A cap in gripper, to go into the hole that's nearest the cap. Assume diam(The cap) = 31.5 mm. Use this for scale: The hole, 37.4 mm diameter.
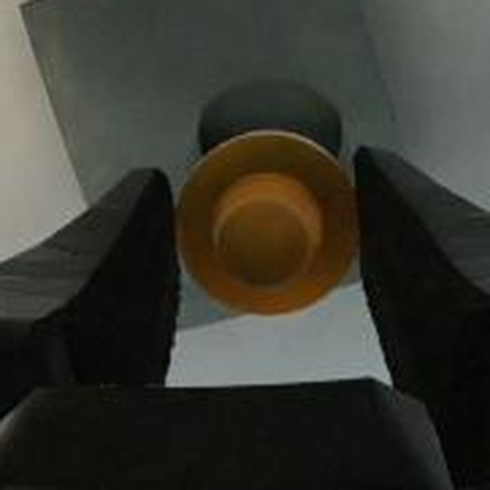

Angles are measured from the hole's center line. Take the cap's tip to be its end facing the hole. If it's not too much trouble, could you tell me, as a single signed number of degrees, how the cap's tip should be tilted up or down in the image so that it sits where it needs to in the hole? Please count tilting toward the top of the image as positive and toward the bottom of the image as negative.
+13.4°
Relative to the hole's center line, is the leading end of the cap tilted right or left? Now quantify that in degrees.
0.9° right
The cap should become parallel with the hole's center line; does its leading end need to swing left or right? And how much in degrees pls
0.9° left
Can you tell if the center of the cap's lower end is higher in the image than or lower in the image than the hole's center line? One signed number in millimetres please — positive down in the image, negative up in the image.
+3.5
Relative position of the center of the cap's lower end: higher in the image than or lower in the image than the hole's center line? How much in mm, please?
3.5 mm lower
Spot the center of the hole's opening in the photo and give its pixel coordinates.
(269, 160)
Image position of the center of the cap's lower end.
(269, 215)
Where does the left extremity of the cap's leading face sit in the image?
(184, 214)
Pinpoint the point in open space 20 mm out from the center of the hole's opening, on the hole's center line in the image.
(269, 186)
